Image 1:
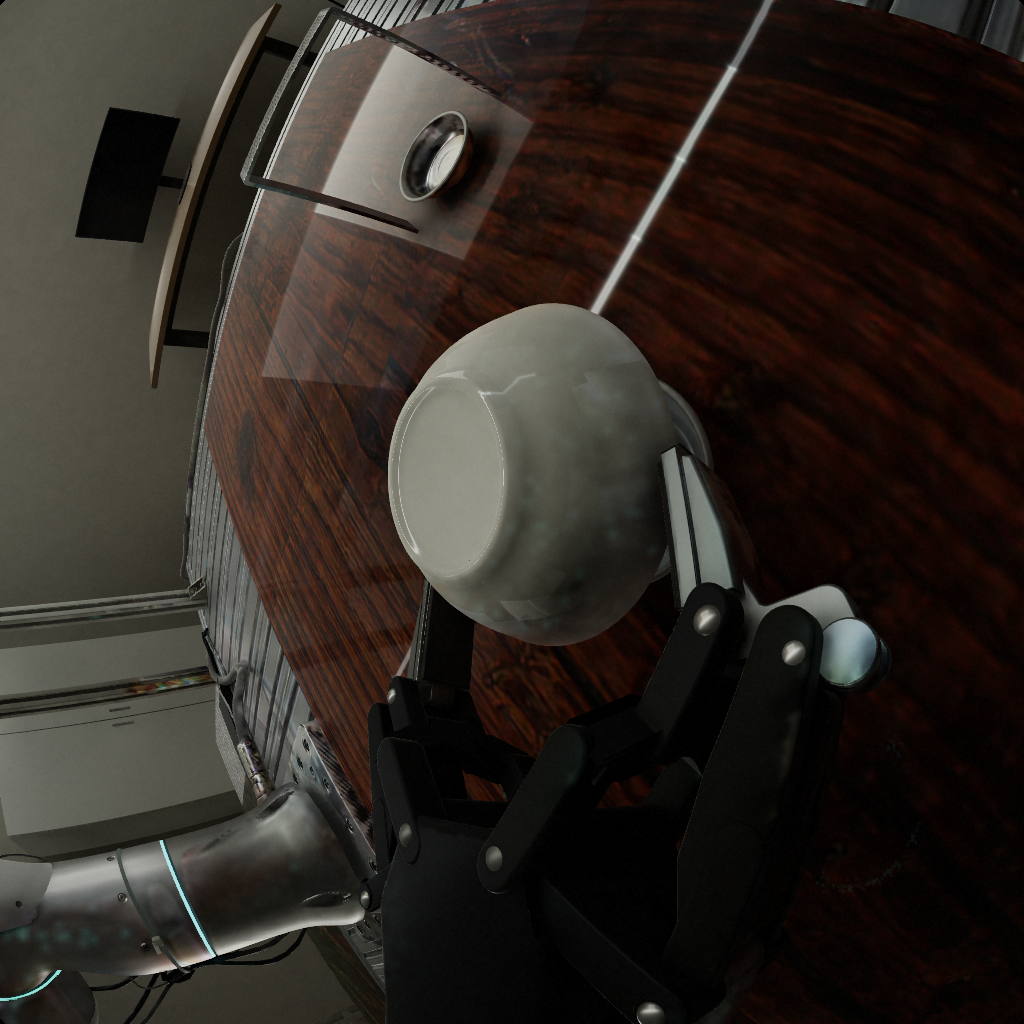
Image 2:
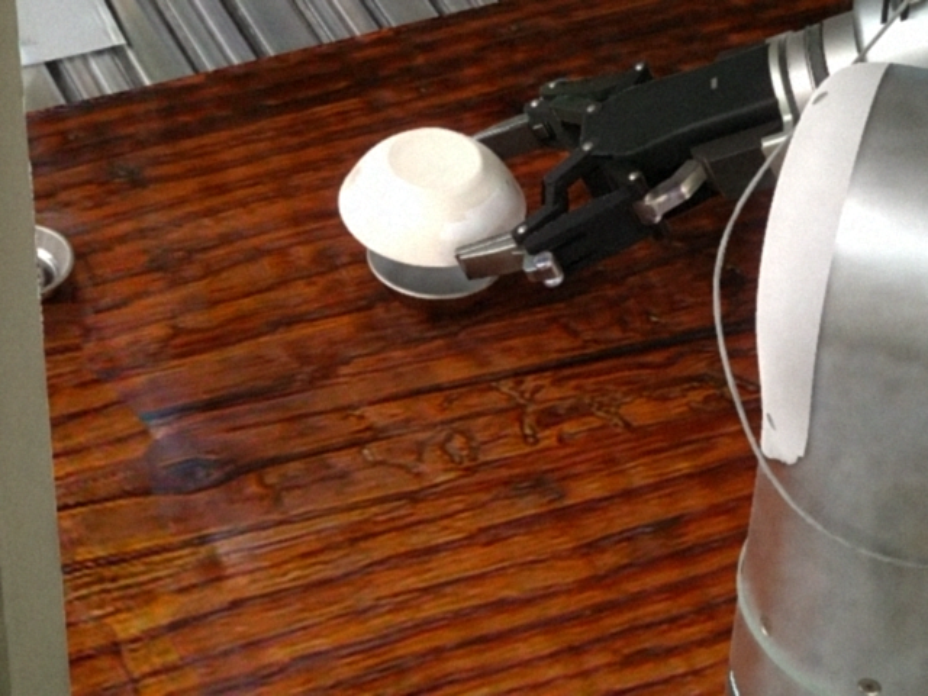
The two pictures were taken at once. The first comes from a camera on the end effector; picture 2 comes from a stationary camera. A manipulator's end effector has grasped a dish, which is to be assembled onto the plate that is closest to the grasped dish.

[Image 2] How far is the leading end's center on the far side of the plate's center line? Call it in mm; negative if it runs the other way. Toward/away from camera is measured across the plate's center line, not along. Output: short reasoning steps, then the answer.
Image 2: leading end at [432, 205], plate at [437, 252]
Image 1: leading end at [527, 475], plate at [608, 479]
Let g be the gap along the axis, d the offset away from image 2's camera, and s the offset to the right in image 2
s ≈ -3.4 mm
In image 2 it looks 25.2 mm out along the axis: 0.78 g + 0.63 d = 25.2
In image 1 it looks 23.6 mm out along the axis: 0.53 g - 0.74 d - 0.4 s = 23.6
Solving: g = 35.8 mm, d = -4.4 mm
Final answer: -4.4
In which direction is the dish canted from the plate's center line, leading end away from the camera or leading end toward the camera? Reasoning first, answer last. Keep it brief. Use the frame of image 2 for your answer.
Leading end at [432, 205]
30 mm back along its center line: [433, 162]
If it were straight, that would be at [433, 160]
The difference has a component of 1.6 px toward the camera
At about 1.15 px/mm, that's 1.6 / 1.15 = 1.4 mm
Its rear end leans asin(1.4 / 30) = 3° that way, so its leading end points away from the camera
Final answer: away
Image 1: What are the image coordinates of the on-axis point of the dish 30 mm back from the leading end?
[445, 477]
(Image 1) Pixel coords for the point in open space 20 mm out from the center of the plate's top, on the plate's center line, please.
[574, 478]
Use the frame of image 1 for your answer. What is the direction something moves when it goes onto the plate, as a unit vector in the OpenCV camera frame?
[0.69, -0.05, 0.73]
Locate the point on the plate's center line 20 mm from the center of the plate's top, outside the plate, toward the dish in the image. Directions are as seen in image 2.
[438, 223]
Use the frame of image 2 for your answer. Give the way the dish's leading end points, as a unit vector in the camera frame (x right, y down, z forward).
[-0.03, 0.72, 0.69]
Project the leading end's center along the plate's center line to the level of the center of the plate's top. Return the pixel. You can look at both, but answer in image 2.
[430, 257]
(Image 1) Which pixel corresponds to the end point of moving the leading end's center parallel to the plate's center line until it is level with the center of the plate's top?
[595, 476]
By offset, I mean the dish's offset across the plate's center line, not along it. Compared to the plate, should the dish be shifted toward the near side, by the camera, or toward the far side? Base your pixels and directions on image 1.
Toward the near side, 5.3 mm.
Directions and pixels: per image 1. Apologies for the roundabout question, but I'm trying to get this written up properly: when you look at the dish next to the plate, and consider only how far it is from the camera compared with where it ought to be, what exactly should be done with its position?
Move it closer to the camera
